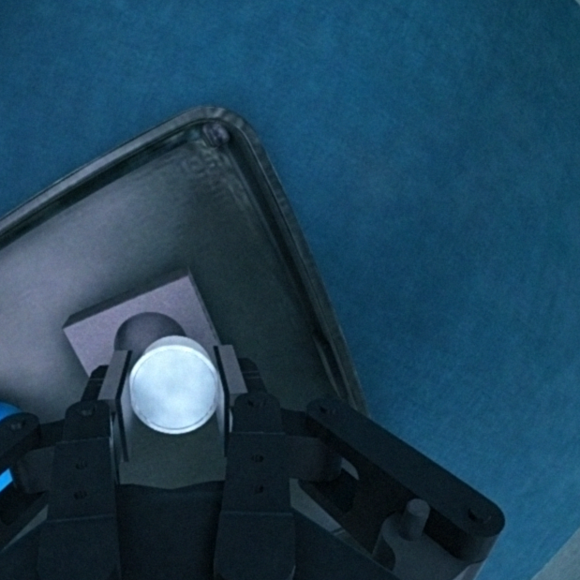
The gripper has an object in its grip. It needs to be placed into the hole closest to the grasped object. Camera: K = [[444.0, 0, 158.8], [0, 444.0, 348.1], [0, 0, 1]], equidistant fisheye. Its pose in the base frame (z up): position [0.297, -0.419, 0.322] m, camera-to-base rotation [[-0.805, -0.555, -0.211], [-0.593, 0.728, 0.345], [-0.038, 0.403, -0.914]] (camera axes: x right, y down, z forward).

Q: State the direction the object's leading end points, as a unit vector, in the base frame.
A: [-0.14, 0.16, -0.98]
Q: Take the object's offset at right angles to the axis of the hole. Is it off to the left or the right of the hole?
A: right
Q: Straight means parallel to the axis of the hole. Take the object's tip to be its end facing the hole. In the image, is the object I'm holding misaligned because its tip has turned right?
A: Yes
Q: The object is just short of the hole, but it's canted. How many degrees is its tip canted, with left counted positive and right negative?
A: -2°
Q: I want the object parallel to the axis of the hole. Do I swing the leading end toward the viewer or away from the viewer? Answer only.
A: toward
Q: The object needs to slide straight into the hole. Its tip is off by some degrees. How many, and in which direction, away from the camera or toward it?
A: 12 degrees, away from the camera.
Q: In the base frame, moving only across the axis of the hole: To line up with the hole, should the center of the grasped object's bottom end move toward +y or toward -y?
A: +y
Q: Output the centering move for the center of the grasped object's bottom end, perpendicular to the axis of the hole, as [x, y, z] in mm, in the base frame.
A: [4.7, 12.8, 0.0]
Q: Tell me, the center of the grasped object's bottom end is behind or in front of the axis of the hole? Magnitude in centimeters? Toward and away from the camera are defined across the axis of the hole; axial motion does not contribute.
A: in front, 0.8 cm
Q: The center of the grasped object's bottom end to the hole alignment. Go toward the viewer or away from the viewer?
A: away
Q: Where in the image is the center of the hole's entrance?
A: [150, 347]
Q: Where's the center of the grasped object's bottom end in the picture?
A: [175, 372]
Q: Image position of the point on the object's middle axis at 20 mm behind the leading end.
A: [174, 387]
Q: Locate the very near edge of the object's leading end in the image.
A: [178, 335]
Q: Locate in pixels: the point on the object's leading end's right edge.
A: [212, 375]
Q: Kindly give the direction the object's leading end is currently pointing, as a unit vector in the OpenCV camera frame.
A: [0.05, -0.20, 0.98]
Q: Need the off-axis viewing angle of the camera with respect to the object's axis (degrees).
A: 15 deg
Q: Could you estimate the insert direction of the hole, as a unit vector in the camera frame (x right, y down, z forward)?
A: [0.04, -0.40, 0.91]
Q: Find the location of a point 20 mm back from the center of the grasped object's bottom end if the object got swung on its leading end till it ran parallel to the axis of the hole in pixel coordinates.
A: [175, 399]
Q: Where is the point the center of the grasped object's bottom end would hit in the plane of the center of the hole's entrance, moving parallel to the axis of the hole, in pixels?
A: [175, 332]
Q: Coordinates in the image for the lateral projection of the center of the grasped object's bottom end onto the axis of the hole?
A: [145, 389]
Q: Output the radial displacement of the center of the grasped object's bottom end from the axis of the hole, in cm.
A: 1.4 cm
